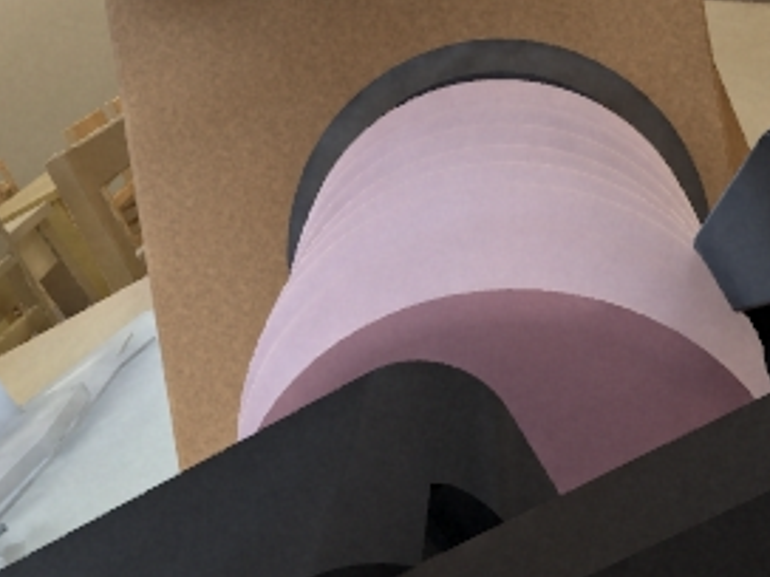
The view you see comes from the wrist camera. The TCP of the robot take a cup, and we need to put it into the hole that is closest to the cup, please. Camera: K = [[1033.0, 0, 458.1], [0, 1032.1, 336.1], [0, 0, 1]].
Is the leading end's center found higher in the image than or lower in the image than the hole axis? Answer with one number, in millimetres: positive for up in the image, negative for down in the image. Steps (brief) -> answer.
Leading end at (499, 280), hole at (498, 249)
Gap along the axis ≈ 22.0 mm
Pushed straight in, it lands at (499, 287)
Its miss has a component of 38.2 px down in the image
Scale that way ≈ 4.56 px/mm
Offset = 38.2 / 4.56 = 8.4 mm
So: -8.4

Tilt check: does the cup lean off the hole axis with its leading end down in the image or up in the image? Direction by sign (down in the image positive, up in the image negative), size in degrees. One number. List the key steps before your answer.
Leading end at (499, 280)
50 mm back along its center line: (496, 380)
If it were straight, that would be at (498, 254)
The difference has a component of 124.8 px down in the image
At about 6.64 px/mm, that's 124.8 / 6.64 = 18.8 mm
Its back end leans asin(18.8 / 50) = 22° that way, so its leading end points up in the image
So: -22

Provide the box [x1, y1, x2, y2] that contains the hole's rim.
[320, 71, 678, 428]

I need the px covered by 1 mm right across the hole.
4.6

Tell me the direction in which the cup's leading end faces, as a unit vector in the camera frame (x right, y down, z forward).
[0.04, -0.36, 0.93]

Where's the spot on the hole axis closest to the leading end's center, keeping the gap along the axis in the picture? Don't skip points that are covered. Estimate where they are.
(498, 237)
